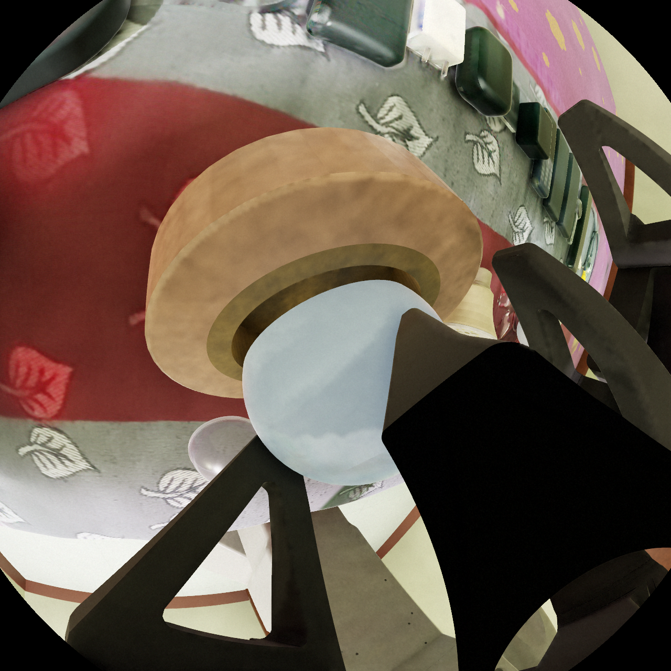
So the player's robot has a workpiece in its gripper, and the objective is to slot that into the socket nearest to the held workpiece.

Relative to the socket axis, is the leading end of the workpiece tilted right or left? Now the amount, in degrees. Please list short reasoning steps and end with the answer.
Leading end at (333, 345)
30 mm back along its center line: (378, 434)
If it were straight, that would be at (369, 438)
The difference has a component of 10.3 px right
At about 3.66 px/mm, that's 10.3 / 3.66 = 2.8 mm
Its rear end leans asin(2.8 / 30) = 5° that way, so its leading end points left
Answer: 5° left
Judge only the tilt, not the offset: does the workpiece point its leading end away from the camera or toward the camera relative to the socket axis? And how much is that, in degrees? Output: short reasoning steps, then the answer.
If it were straight, the workpiece would be seen about 66° from end-on
It's seen about 65° from end-on
Its rear end leans 66 - 65 = 1° toward the camera, so its leading end points away from the camera
Answer: 1° away
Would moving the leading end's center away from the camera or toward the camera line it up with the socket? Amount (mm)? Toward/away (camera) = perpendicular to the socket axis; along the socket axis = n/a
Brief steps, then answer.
Leading end at (333, 345), socket at (331, 333)
Gap along the axis ≈ 4.2 mm
Pushed straight in, it lands at (329, 333)
Its miss has a component of 0.5 px toward the camera
Scale that way ≈ 1.41 px/mm
Offset = 0.5 / 1.41 = 0.4 mm
Answer: 0.4 mm away
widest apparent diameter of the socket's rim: 199 px
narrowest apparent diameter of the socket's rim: 92 px
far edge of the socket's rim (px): (342, 364)
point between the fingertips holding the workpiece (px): (339, 397)
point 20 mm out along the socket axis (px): (353, 392)
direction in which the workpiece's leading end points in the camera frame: [-0.41, -0.80, 0.45]
